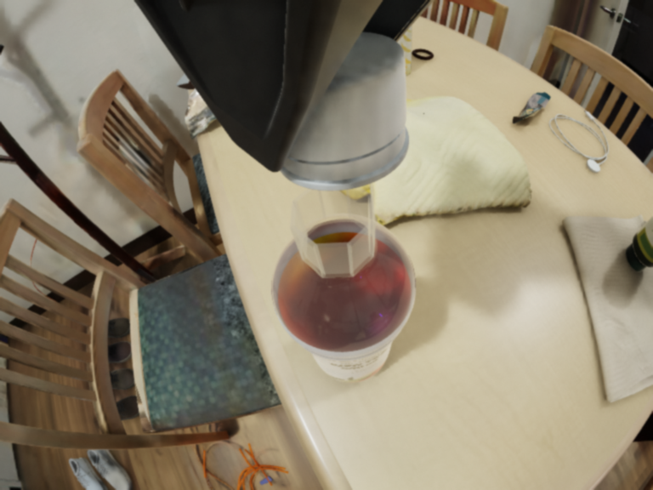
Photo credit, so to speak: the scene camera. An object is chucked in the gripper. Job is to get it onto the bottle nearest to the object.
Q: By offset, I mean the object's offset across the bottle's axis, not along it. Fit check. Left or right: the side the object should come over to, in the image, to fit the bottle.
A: Left

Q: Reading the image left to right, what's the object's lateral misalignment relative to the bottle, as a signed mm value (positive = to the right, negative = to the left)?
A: +4.9 mm

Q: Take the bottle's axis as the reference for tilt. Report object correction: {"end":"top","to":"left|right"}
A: {"end":"top","to":"right"}

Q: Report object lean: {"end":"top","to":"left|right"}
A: {"end":"top","to":"left"}

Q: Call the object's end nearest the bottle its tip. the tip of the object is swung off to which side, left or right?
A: right

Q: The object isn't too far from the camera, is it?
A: Yes, it is.

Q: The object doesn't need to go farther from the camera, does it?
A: No, it doesn't.

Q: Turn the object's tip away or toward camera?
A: away

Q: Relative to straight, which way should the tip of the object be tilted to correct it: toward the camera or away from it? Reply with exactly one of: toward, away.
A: away

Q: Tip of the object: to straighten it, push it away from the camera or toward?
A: Away
